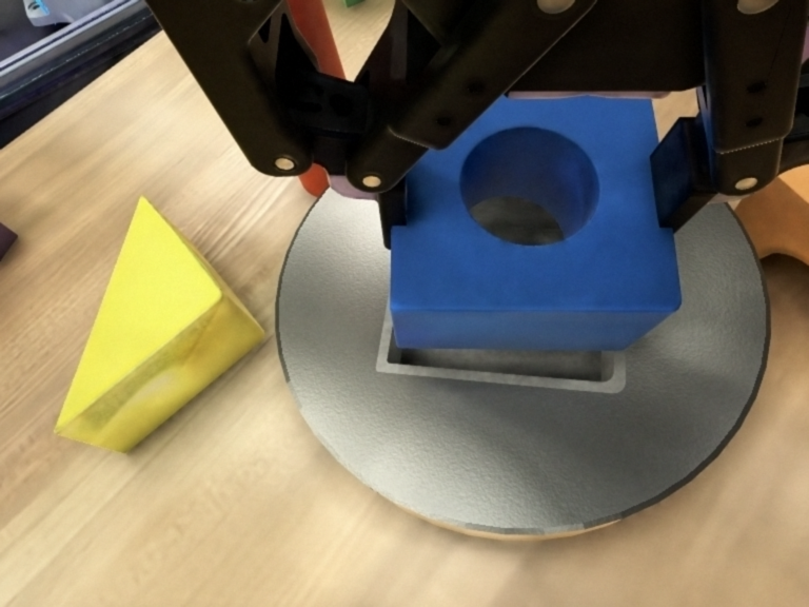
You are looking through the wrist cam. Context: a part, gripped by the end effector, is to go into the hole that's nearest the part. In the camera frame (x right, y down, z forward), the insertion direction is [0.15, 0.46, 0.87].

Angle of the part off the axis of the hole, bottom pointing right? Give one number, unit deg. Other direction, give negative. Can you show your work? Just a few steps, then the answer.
Bottom at (508, 243)
30 mm back along its center line: (523, 198)
If it were straight, that would be at (510, 186)
The difference has a component of 13.5 px right
At about 3.47 px/mm, that's 13.5 / 3.47 = 3.9 mm
Its back end leans asin(3.9 / 30) = 7° that way, so its bottom points left
So: -7
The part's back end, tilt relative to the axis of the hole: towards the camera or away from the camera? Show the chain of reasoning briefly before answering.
Bottom at (508, 243)
30 mm back along its center line: (523, 198)
If it were straight, that would be at (510, 186)
The difference has a component of 10.5 px towards the camera
At about 2.68 px/mm, that's 10.5 / 2.68 = 3.9 mm
Its back end leans asin(3.9 / 30) = 7° that way, so its bottom points away from the camera
So: Towards
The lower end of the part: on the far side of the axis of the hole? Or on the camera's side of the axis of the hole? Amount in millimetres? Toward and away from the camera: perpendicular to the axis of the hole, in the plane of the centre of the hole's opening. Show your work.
Bottom at (508, 243), hole at (502, 275)
Gap along the axis ≈ 15.3 mm
Pushed straight in, it lands at (506, 266)
Its miss has a component of 8.4 px away from the camera
Scale that way ≈ 2.31 px/mm
Offset = 8.4 / 2.31 = 3.6 mm
So: 3.6 mm to the far side
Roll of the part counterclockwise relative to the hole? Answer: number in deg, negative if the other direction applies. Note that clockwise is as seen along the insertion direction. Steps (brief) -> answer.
Across its bottom, its midline runs from (399, 243) to (618, 244)
Matched to the hole, that would run from (400, 232) to (619, 255)
So it's rolled about 7° counterclockwise
So: +7
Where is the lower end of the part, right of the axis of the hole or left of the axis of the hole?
Right
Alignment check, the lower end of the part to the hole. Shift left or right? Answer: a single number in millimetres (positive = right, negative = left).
-1.3
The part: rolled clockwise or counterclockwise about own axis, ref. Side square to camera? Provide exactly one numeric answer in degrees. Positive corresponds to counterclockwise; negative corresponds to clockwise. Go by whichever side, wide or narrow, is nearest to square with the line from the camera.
+20
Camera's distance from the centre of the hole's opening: 19.5 cm
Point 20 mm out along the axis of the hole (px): (504, 244)
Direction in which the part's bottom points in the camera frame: [0.04, 0.33, 0.94]
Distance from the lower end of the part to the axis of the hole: 3.9 mm
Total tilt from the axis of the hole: 11°
